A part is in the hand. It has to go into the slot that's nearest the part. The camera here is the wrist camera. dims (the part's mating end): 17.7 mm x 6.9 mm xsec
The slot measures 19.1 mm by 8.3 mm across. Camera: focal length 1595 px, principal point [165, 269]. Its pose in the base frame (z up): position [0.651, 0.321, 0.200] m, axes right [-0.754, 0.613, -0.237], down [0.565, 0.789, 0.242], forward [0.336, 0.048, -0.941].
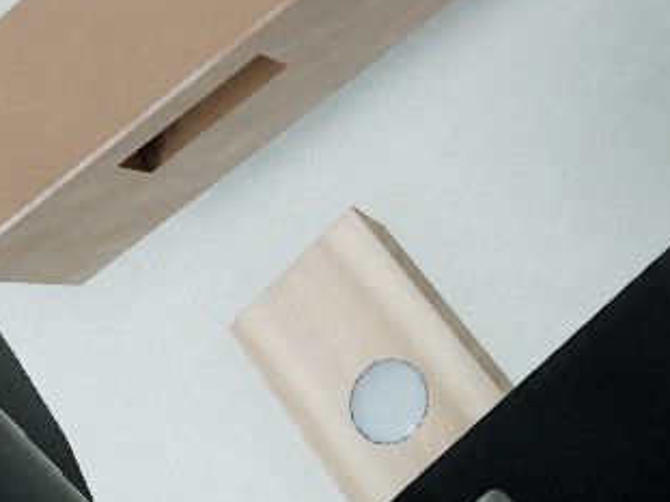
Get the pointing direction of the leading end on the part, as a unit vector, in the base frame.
[0.16, -0.80, -0.58]

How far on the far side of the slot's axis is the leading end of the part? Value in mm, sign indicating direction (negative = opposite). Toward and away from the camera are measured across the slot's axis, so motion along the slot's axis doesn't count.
-2.0

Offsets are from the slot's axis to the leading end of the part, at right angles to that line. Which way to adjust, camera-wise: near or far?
Far.

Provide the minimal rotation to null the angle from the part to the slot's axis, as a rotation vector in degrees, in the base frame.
[-17, 3, -9]

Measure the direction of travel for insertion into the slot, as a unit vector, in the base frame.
[0.00, -0.95, -0.33]

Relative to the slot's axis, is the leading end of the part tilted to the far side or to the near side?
far side

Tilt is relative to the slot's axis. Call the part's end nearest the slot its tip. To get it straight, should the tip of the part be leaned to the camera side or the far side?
Lean it 19° to the camera side.

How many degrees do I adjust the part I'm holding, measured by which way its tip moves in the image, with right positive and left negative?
4°

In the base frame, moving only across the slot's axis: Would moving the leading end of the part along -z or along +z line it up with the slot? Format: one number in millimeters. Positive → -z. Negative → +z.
1.8

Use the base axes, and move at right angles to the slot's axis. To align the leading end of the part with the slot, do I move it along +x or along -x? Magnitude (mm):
0.5 mm +x

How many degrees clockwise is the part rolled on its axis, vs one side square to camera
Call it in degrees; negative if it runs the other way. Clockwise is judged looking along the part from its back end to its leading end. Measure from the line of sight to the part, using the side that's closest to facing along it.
-14
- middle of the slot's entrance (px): [203, 115]
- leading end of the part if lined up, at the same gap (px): [307, 279]
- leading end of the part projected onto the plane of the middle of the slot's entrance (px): [199, 110]
